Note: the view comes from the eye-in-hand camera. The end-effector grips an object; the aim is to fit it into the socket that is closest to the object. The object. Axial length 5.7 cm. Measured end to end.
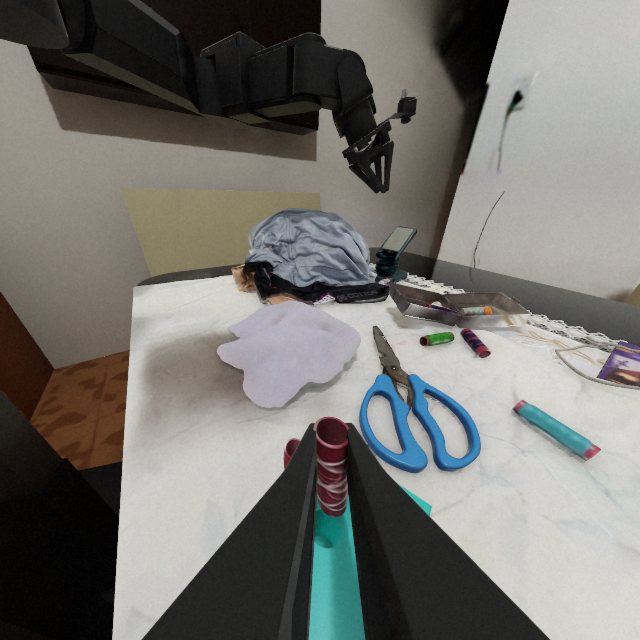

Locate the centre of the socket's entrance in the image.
(324, 527)
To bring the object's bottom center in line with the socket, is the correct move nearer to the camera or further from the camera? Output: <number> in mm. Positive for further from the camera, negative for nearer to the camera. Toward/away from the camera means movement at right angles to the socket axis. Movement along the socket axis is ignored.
-8
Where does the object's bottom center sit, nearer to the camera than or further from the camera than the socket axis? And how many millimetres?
further, 8 mm
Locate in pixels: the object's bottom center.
(332, 500)
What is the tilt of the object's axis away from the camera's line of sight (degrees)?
23°
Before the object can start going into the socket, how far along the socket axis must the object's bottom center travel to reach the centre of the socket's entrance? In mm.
11 mm
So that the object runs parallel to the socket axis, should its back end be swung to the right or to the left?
right
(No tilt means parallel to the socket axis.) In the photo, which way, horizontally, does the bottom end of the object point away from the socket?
Right
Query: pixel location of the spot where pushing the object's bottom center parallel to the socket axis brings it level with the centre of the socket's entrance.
(330, 510)
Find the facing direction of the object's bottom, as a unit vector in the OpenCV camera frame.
[0.03, 0.88, 0.48]
